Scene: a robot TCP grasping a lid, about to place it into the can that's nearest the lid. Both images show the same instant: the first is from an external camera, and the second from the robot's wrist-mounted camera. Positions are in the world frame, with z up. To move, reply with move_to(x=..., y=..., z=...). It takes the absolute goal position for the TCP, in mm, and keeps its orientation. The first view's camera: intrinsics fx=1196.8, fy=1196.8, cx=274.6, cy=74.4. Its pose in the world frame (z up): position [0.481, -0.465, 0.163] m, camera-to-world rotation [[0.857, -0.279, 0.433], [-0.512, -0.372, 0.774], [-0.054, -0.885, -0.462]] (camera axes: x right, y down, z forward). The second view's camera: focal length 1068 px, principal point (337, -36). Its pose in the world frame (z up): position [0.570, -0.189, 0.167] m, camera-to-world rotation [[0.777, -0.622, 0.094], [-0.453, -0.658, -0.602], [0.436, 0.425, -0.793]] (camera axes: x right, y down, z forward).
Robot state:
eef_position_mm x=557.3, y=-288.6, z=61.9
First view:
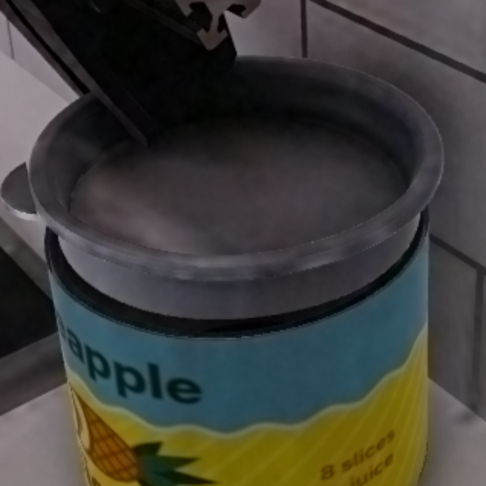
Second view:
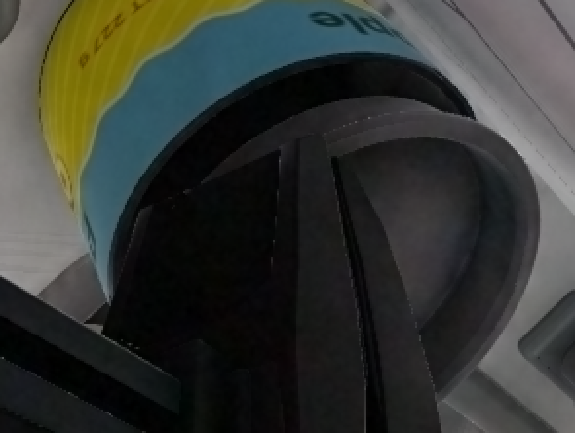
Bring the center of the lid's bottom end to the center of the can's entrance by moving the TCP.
move_to(x=558.3, y=-285.4, z=58.1)
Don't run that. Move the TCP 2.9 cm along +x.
move_to(x=586.3, y=-288.6, z=61.9)
